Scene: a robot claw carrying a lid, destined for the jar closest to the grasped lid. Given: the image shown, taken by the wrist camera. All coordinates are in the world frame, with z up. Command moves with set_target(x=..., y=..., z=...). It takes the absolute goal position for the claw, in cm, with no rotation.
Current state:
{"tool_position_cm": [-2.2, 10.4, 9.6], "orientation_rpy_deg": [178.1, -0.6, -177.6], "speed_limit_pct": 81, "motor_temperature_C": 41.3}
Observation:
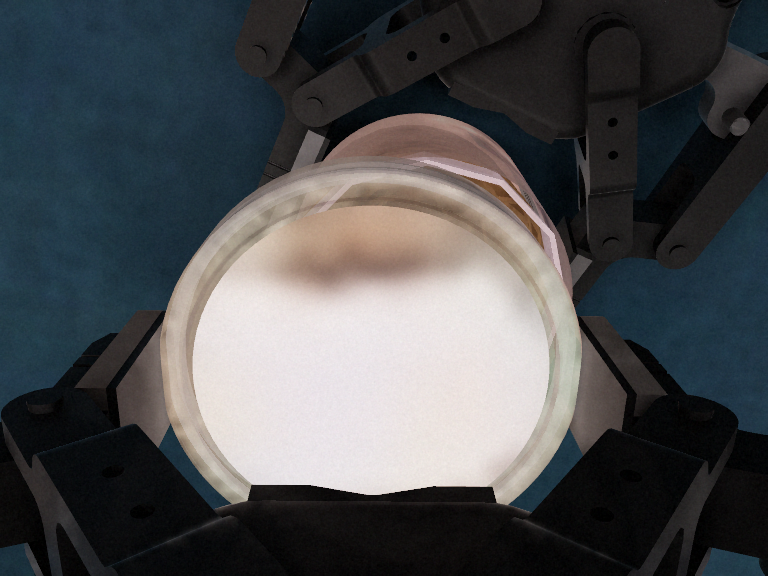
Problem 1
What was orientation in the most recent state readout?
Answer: [178.1, -0.6, -177.6]
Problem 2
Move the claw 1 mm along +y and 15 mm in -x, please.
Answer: set_target(x=-3.7, y=10.5, z=9.6)
